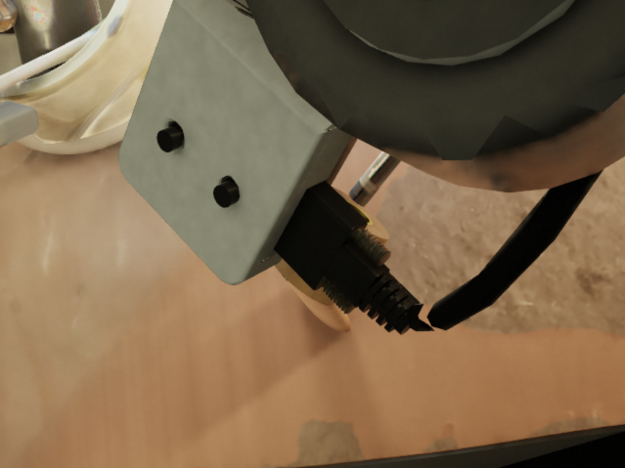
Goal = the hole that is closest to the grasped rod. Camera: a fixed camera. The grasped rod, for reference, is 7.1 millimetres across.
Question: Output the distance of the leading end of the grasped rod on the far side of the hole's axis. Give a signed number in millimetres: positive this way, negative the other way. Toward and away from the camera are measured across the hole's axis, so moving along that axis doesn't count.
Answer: 3
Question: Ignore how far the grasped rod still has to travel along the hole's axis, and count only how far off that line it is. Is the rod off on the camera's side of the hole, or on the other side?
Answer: the other side
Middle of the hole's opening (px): (356, 211)
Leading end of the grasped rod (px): (356, 199)
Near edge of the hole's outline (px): (354, 214)
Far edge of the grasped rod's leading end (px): (358, 198)
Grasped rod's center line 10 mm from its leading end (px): (374, 177)
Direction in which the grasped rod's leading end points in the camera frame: [-0.58, 0.75, 0.31]
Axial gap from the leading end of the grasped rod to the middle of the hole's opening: 2 mm
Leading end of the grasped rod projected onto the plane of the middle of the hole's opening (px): (351, 205)
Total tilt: 2°
